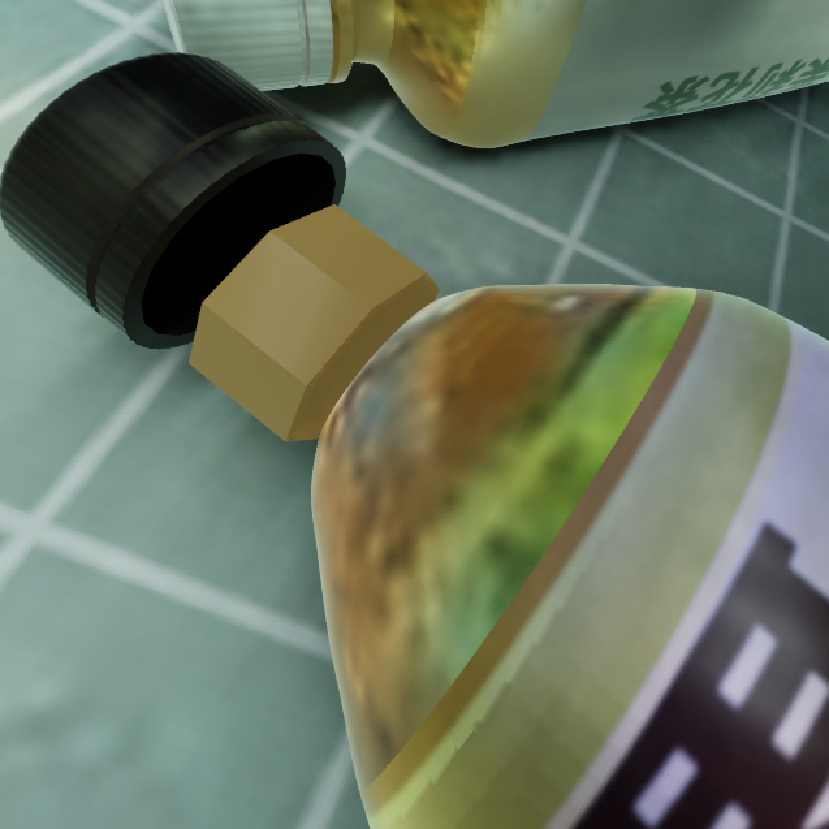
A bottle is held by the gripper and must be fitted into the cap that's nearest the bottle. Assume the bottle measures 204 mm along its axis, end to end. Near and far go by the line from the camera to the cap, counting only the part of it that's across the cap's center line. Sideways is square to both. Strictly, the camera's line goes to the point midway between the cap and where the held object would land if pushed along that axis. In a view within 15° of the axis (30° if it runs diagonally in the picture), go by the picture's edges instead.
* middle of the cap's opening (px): [251, 244]
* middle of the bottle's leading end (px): [281, 288]
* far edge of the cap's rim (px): [284, 272]
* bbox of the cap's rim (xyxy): [143, 153, 334, 334]
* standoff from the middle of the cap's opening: 5 mm
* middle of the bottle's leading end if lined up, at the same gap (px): [281, 268]
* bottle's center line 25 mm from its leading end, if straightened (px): [438, 412]
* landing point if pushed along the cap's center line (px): [252, 265]

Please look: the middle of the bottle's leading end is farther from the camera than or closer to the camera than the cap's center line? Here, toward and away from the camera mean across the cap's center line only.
farther

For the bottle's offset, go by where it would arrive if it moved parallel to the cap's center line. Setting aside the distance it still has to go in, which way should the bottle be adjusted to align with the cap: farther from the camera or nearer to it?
Nearer

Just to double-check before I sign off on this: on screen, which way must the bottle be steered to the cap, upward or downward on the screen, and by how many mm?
Upward, 2 mm

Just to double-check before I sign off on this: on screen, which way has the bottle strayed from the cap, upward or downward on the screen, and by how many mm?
Downward, 2 mm

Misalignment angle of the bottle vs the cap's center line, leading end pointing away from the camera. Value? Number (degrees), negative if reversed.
3.5

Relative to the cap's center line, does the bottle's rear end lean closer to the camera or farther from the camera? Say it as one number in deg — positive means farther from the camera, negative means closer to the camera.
-3.5

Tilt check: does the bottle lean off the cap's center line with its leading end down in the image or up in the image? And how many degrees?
0.3° down

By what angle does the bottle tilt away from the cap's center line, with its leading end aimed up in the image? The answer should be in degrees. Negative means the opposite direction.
-0.3
